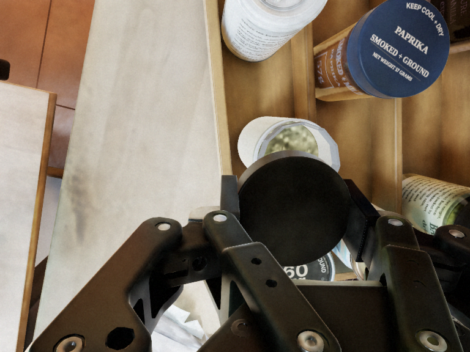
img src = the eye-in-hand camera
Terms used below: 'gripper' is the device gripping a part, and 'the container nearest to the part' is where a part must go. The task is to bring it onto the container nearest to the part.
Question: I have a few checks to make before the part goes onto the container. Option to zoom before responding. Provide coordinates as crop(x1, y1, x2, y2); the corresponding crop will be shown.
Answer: crop(150, 90, 360, 300)
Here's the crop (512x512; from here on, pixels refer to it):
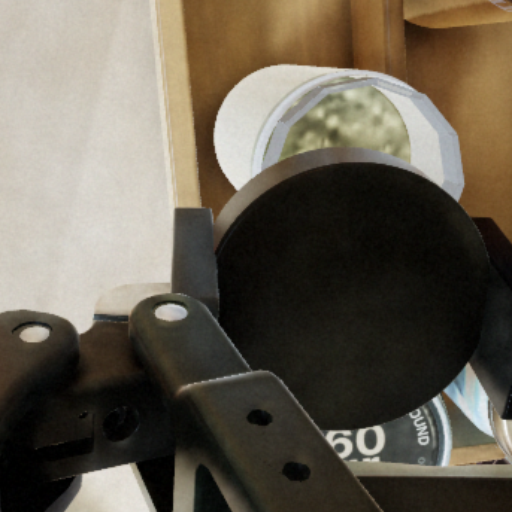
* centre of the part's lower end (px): (334, 278)
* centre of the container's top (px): (366, 179)
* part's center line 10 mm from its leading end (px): (345, 299)
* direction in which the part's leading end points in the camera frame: [-0.05, -0.29, 0.96]
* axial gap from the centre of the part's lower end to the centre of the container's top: 31.0 mm
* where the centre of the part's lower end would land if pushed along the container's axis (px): (301, 242)

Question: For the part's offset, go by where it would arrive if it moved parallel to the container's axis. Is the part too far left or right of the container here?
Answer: left

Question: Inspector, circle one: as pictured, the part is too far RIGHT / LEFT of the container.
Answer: Left

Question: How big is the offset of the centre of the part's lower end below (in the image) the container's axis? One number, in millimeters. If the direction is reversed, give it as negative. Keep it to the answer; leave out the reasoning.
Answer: 13.9

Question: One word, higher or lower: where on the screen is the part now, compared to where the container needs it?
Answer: lower

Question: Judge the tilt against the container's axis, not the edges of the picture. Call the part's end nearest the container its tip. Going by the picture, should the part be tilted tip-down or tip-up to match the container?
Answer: tip-down

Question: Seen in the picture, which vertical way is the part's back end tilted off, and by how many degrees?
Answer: Down, 6°

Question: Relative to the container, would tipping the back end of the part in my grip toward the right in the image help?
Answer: Yes
